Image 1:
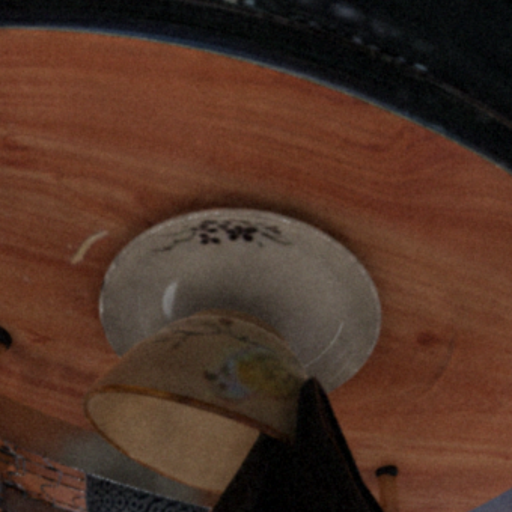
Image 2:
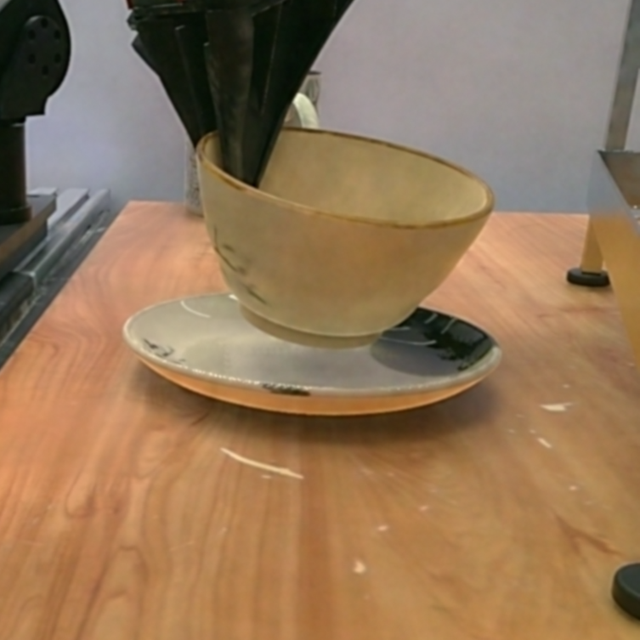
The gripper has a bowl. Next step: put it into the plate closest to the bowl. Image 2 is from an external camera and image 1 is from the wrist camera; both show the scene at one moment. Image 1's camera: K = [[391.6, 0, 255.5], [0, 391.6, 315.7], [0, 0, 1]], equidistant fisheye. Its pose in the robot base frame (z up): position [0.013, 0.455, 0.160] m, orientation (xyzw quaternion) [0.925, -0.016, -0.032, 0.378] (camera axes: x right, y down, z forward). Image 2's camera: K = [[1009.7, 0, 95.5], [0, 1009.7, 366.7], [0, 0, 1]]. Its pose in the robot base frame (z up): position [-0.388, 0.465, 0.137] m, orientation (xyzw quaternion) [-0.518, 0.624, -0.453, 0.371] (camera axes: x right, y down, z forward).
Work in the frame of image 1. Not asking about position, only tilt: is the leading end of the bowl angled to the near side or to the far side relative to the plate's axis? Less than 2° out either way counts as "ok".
near side
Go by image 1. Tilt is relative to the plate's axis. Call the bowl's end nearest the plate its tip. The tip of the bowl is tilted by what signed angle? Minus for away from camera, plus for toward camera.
+5°
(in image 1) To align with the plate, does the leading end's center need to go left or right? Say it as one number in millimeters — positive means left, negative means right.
-2
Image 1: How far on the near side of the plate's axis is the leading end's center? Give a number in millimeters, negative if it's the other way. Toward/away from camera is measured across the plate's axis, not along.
0
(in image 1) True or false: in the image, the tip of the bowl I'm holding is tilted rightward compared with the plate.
True
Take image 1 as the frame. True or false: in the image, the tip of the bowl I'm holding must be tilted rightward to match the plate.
False
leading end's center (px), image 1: (235, 346)
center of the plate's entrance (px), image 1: (240, 336)
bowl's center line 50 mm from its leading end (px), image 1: (207, 432)
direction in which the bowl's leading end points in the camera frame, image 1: [0.23, -0.73, 0.64]
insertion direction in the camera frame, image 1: [0.05, -0.70, 0.71]
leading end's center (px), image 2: (309, 317)
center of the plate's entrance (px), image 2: (305, 334)
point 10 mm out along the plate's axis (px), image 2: (307, 310)
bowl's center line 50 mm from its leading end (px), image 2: (334, 200)
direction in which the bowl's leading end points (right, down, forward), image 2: [-0.10, 0.88, 0.47]
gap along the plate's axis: 8 mm
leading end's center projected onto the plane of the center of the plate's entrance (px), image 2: (307, 335)
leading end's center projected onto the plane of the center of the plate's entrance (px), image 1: (237, 336)
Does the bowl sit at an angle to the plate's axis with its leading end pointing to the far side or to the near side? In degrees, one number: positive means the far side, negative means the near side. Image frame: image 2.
8
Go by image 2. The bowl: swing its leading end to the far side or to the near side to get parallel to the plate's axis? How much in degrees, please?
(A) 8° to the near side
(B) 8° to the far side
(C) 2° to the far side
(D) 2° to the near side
A
